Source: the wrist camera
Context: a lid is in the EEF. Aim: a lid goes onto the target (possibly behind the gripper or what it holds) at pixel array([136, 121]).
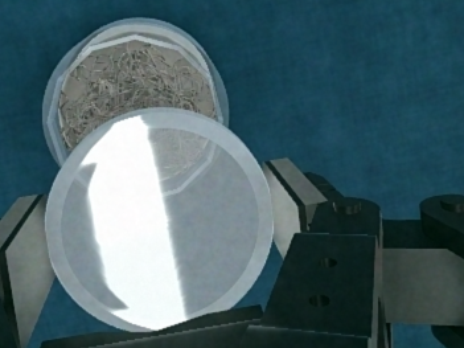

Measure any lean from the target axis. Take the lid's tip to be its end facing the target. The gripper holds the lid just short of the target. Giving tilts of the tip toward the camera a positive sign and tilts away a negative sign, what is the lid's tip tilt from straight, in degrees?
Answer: -5.1°
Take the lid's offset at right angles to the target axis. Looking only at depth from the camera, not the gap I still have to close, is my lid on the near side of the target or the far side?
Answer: It's on the far side.
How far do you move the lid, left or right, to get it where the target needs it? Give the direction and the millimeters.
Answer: 9 mm left
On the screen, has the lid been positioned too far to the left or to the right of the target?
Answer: It has been positioned too far to the right.
